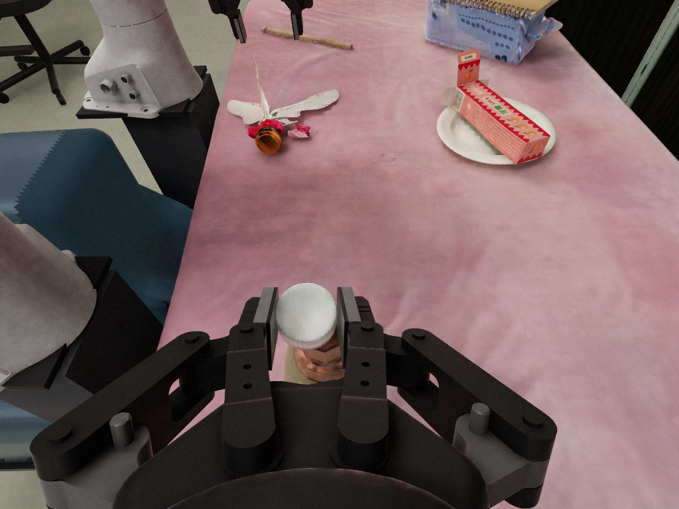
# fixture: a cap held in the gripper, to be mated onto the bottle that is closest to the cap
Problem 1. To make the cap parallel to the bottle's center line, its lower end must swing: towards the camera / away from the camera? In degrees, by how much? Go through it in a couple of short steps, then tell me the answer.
If it were straight, the cap would be seen about 30° from end-on
It's seen about 16° from end-on
Its top leans 30 - 16 = 14° towards the camera, so its lower end points away from the camera
So: towards, 14°
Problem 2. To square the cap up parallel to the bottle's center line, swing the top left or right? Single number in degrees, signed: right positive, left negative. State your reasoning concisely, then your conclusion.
Lower end at [307, 321]
10 mm back along its center line: [306, 315]
If it were straight, that would be at [304, 310]
The difference has a component of 1.0 px right
At about 2.17 px/mm, that's 1.0 / 2.17 = 0.5 mm
Its top leans asin(0.5 / 10) = 3° that way, so its lower end points left
So: -3
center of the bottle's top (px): [323, 330]
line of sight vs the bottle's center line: 28°
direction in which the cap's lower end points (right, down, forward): [-0.05, 0.43, 0.90]
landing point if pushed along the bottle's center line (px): [309, 331]
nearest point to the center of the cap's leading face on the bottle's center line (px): [321, 320]
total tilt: 14°
